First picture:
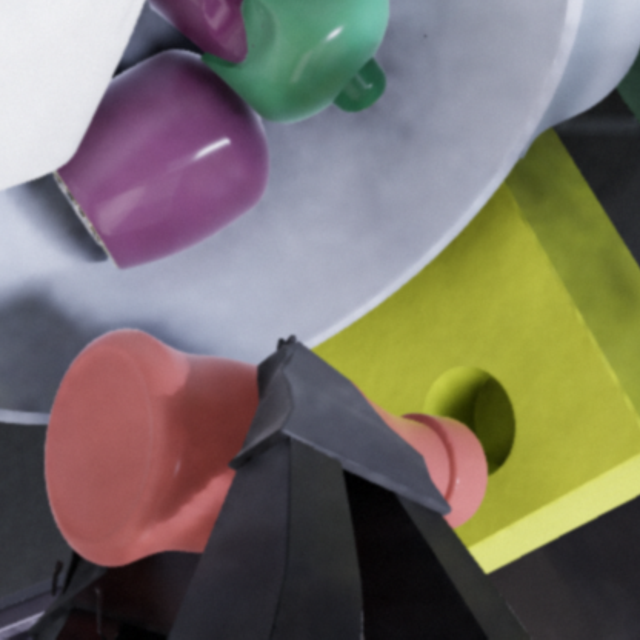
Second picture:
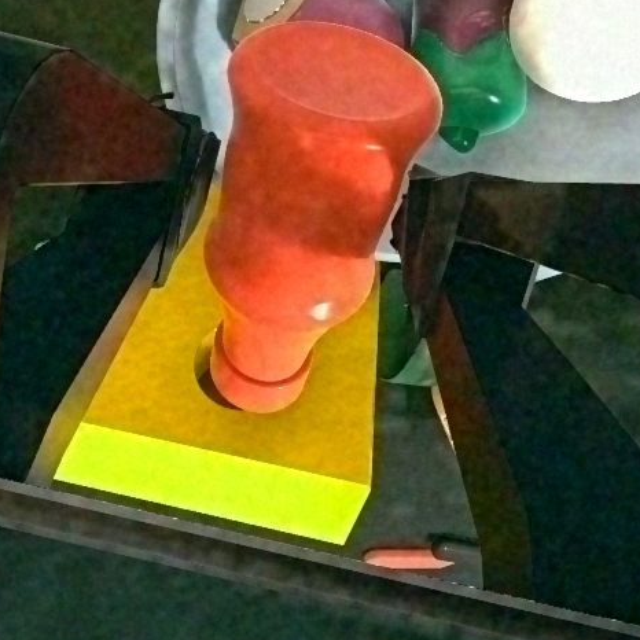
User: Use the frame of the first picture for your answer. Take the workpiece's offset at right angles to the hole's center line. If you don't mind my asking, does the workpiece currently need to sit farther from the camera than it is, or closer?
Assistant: farther
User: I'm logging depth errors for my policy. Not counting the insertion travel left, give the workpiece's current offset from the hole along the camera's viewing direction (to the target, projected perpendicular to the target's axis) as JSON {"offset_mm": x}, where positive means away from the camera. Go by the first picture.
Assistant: {"offset_mm": -8.8}
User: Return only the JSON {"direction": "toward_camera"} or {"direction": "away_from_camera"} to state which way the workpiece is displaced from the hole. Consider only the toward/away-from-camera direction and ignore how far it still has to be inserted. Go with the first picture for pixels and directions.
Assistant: {"direction": "toward_camera"}
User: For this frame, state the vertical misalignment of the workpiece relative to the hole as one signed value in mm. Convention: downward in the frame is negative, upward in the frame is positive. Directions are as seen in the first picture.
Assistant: -9.3 mm
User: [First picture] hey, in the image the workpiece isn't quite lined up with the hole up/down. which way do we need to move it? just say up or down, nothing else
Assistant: up
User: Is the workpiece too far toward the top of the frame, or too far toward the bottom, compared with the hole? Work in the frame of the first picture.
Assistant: Too far toward the bottom
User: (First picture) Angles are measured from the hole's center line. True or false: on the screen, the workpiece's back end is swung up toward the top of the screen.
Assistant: True
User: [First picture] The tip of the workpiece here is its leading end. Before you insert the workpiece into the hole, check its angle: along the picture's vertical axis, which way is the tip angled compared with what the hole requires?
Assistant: Down
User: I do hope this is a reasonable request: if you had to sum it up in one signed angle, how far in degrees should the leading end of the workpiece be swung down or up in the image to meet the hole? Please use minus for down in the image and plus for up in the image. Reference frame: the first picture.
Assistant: +7°
